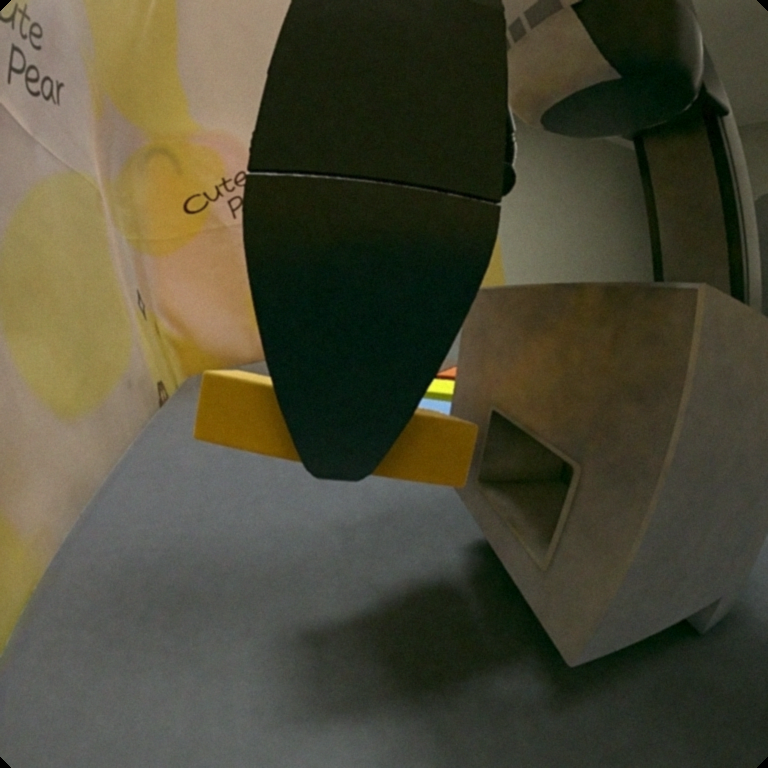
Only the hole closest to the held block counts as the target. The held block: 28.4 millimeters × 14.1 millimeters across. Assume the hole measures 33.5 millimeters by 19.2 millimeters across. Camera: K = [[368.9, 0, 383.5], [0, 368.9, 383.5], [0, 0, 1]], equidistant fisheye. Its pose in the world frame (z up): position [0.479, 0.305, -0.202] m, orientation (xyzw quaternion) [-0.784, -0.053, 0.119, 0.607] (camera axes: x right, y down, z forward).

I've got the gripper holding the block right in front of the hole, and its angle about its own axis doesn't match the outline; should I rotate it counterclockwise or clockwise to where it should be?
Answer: Rotate it 11° clockwise.
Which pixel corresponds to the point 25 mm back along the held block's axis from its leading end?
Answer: (351,427)
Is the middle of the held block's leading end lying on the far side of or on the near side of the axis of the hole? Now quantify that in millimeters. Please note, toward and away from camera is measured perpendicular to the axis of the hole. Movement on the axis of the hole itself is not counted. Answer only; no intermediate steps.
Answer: 20.1 mm to the far side
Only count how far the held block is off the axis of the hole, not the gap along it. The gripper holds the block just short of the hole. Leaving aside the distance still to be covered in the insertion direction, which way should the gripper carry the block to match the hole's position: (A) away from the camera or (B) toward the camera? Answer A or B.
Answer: B
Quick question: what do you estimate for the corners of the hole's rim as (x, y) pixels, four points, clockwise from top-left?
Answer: (492,408), (575,467), (542,564), (477,481)
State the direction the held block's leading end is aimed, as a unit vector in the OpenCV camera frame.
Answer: [0.97, 0.20, 0.16]
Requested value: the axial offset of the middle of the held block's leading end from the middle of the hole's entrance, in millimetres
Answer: 7.1
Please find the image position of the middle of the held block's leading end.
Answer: (450,444)
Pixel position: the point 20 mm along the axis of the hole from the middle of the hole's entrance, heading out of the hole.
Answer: (421,477)
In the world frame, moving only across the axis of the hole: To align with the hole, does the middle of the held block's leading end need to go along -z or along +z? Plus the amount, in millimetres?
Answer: 1.5 mm +z
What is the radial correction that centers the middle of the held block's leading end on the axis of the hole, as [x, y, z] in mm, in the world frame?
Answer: [8.0, -19.6, 1.5]
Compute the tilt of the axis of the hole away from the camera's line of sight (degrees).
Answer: 60
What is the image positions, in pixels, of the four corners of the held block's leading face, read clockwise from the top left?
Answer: (439,410), (480,425), (465,489), (428,459)
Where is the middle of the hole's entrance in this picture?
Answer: (515,477)
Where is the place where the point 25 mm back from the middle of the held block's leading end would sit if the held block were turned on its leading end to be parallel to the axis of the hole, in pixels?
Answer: (349,440)
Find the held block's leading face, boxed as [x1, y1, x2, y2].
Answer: [428, 410, 480, 489]
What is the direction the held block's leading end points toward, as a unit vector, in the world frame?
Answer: [0.88, 0.32, -0.35]
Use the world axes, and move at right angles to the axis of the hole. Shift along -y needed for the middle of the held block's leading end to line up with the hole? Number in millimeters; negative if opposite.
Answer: 19.6
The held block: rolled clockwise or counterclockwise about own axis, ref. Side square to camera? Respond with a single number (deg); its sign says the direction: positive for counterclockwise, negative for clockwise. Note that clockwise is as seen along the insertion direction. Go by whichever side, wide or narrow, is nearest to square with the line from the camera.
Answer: -8
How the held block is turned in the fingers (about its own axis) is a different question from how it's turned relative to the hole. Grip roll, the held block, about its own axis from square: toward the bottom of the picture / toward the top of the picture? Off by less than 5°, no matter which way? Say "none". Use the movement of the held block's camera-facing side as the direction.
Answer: up
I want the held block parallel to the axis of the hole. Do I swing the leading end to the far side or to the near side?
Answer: near side
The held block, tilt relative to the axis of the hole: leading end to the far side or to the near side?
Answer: far side
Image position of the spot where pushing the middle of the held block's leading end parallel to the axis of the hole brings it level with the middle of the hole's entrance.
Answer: (477,445)
